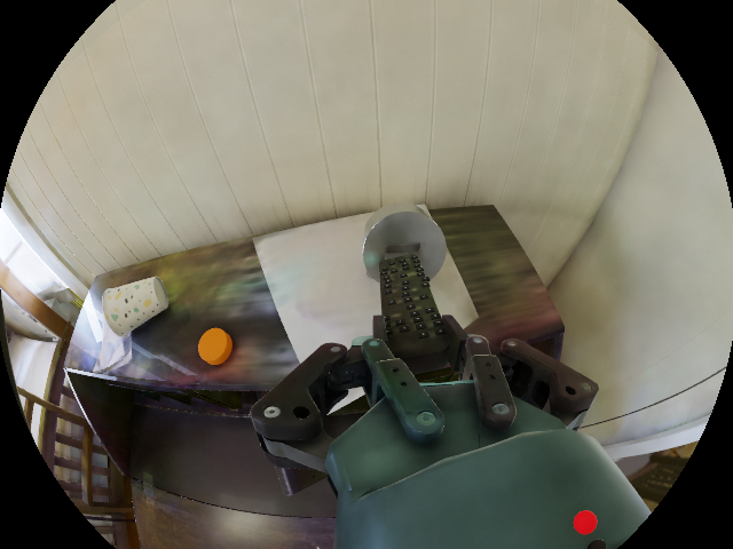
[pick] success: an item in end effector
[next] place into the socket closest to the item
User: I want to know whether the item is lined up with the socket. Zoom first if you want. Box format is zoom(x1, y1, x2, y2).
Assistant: zoom(300, 200, 470, 370)
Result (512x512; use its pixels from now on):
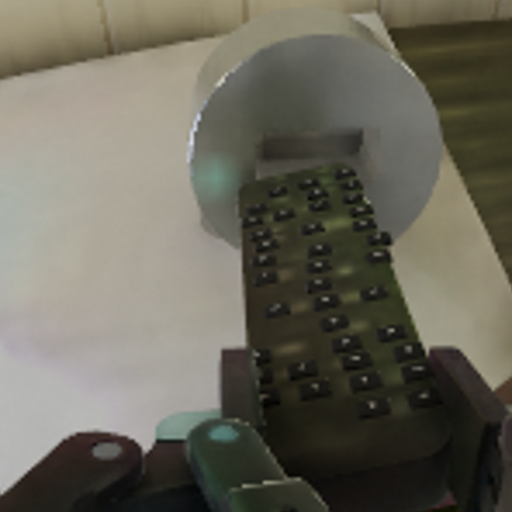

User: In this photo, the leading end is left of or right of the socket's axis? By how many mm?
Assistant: left, 10.4 mm

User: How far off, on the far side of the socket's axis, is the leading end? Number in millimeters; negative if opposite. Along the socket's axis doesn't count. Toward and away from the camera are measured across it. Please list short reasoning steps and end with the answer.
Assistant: Leading end at [297, 192], socket at [318, 161]
Gap along the axis ≈ 5.6 mm
Pushed straight in, it lands at [295, 186]
Its miss has a component of 16.9 px away from the camera
Scale that way ≈ 2.54 px/mm
Offset = 16.9 / 2.54 = 6.7 mm
So: 6.7

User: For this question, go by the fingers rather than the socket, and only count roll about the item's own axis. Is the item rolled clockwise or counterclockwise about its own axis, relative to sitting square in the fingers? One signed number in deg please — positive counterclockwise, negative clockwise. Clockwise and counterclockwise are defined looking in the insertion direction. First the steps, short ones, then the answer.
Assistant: Across its leading end, its midline runs from [250, 202] to [345, 182]
Square in the fingers, that would run from [249, 191] to [345, 194]
So it's rolled about 15° counterclockwise
So: 15

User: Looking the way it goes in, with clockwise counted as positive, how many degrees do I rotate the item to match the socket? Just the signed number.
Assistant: +10

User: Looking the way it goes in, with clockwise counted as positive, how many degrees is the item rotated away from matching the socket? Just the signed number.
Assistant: -10

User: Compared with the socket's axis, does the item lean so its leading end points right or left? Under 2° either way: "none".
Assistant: none
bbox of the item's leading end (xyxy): [247, 162, 347, 221]
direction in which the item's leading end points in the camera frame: [0.02, -0.46, 0.89]
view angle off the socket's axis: 25°
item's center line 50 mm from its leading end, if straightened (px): [317, 265]
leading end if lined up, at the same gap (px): [320, 167]
